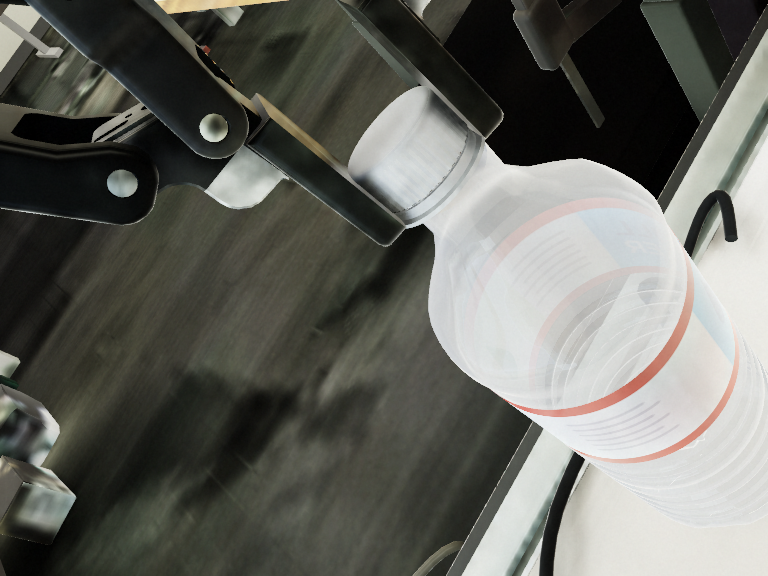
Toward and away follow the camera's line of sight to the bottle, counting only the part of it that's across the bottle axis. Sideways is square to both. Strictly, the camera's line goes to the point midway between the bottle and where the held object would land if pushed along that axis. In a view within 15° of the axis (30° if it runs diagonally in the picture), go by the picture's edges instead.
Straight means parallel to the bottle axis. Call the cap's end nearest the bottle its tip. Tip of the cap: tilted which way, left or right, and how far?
3.0° to the right
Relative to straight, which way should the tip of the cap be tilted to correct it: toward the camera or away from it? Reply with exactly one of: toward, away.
away
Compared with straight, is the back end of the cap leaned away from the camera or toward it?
Away from the camera
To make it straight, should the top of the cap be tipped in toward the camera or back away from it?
It should be tipped 14.4 degrees in toward the camera.
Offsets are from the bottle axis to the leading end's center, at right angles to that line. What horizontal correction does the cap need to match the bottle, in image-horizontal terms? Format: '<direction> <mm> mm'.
right 1.6 mm
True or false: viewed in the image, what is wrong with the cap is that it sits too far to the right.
False
